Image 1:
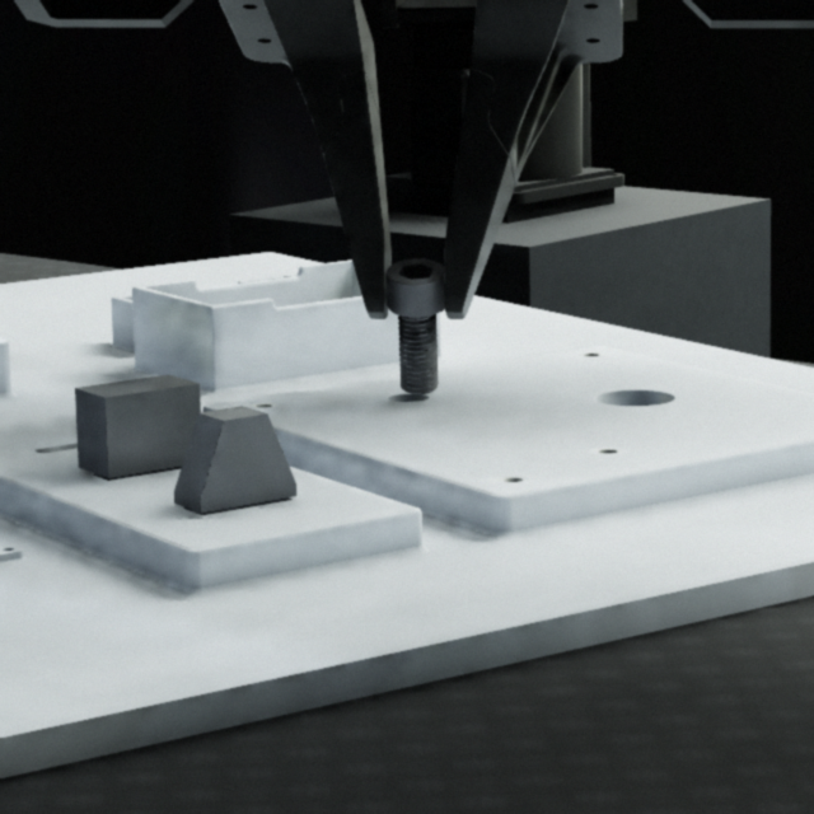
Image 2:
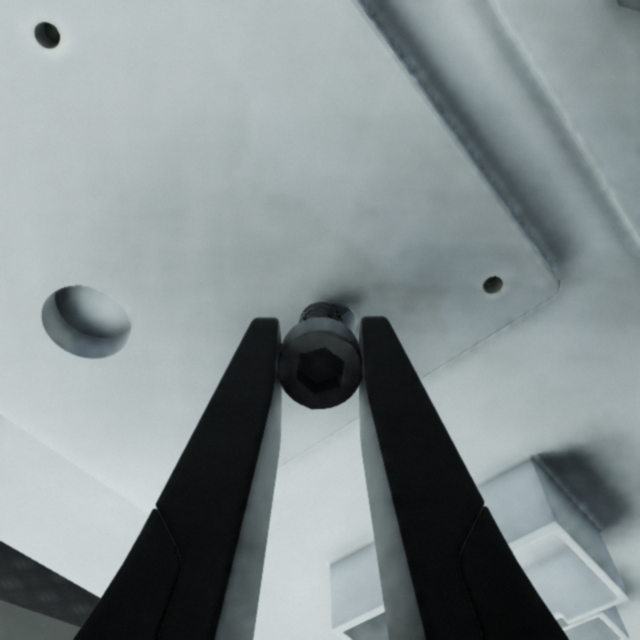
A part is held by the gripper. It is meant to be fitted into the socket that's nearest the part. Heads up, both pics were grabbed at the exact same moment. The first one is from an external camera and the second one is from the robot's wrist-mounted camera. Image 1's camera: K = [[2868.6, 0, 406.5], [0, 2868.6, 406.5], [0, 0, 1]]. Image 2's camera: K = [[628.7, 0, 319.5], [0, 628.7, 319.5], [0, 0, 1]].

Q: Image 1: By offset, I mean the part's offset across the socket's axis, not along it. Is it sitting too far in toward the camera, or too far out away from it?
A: Too far in toward the camera

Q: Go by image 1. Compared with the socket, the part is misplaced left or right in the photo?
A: Right

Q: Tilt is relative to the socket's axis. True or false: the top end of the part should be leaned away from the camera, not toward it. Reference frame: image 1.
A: True
